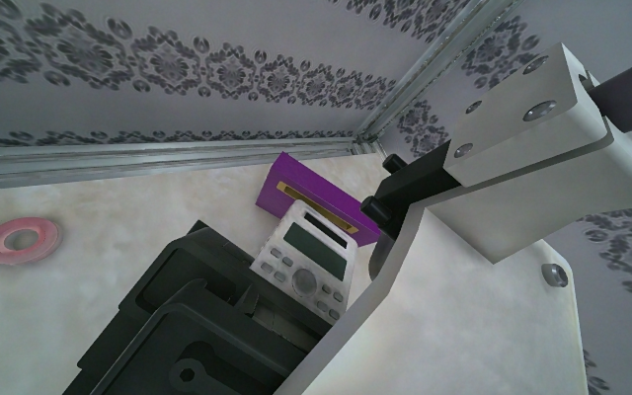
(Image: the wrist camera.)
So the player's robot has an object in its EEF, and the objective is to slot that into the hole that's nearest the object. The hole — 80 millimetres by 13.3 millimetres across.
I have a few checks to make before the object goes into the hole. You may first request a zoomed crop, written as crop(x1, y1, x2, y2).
crop(230, 110, 440, 320)
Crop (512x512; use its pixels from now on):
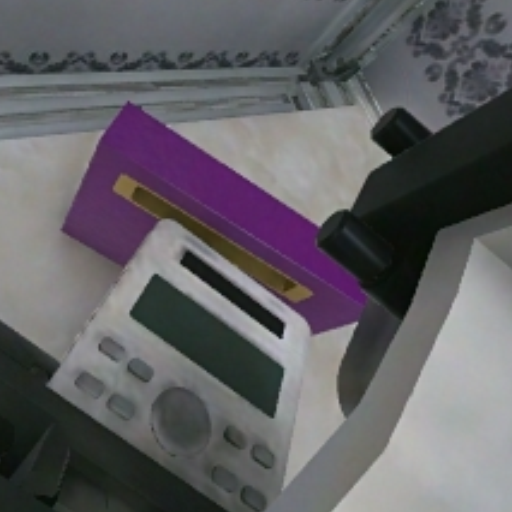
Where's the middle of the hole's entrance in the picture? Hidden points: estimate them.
[214, 242]
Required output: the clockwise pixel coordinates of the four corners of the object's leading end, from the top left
[170, 215], [309, 320], [291, 333], [157, 232]
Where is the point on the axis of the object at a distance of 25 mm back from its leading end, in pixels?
[216, 318]
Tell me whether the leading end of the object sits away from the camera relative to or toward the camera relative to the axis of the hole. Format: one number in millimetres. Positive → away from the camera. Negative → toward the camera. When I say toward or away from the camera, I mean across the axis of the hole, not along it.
6
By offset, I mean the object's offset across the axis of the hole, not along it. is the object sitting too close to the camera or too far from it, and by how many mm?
too far from the camera, 6 mm
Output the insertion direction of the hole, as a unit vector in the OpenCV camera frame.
[0.37, -0.75, 0.55]
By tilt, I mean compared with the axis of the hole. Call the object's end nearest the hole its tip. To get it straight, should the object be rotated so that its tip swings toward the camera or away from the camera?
Toward the camera
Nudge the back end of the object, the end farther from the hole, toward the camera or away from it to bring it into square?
Away from it
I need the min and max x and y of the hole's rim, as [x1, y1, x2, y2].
[129, 184, 299, 293]
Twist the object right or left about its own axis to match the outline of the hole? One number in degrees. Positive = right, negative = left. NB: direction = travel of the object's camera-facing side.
0
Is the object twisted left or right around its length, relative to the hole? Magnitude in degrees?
0°
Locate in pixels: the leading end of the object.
[233, 276]
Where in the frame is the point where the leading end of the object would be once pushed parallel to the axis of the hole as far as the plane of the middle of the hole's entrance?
[239, 260]
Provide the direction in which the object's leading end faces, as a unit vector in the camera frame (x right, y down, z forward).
[0.30, -0.52, 0.80]
